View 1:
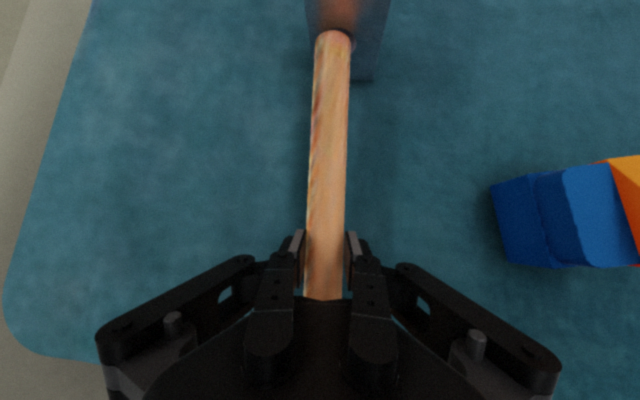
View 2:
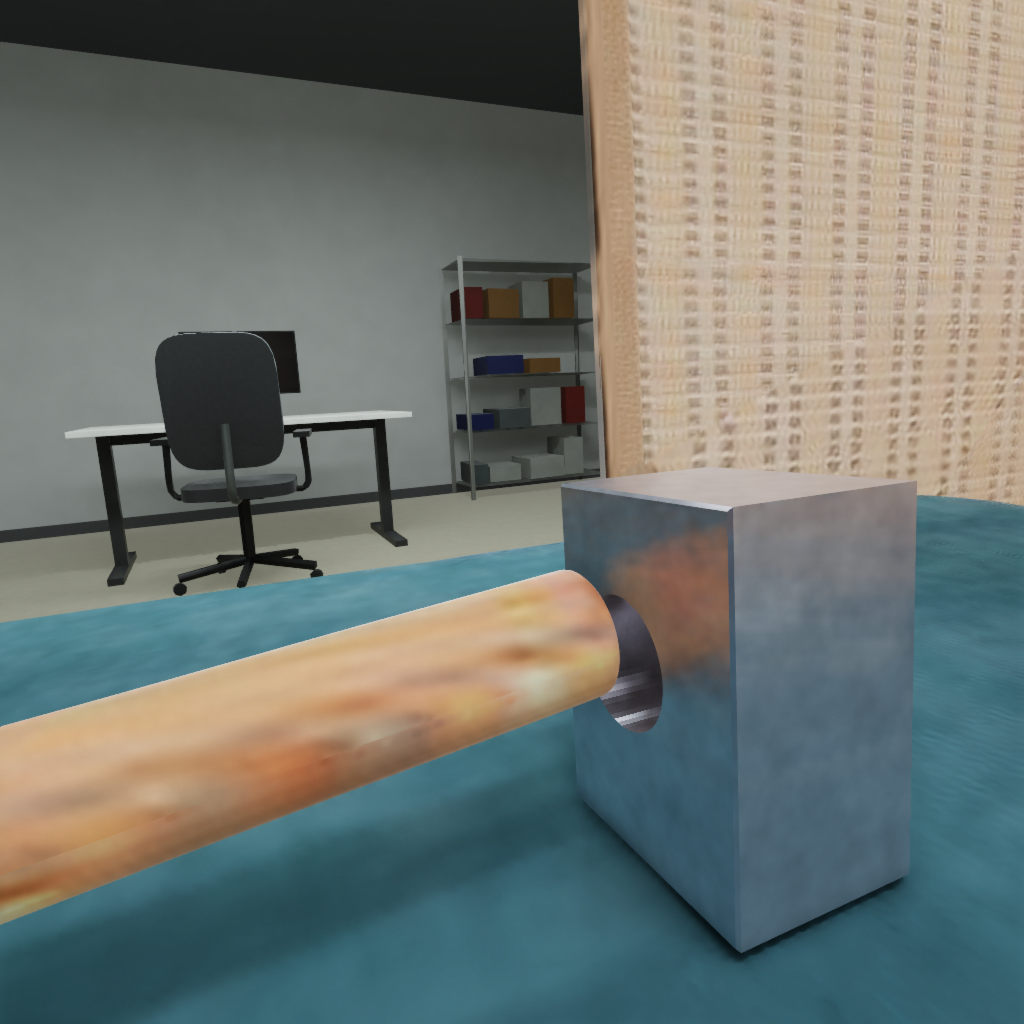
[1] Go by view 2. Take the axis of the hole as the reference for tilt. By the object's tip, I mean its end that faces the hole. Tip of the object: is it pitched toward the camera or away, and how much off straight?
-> Away, 2°
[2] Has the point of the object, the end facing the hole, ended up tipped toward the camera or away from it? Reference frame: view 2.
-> Away from it
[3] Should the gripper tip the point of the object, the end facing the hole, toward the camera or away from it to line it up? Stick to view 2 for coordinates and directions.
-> Toward the camera
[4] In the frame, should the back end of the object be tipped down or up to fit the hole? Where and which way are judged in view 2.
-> up
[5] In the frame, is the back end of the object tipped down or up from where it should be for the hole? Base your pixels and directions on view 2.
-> down
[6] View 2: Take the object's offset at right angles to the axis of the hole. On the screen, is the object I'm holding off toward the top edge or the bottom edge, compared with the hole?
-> top
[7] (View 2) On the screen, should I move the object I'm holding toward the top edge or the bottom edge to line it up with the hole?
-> bottom
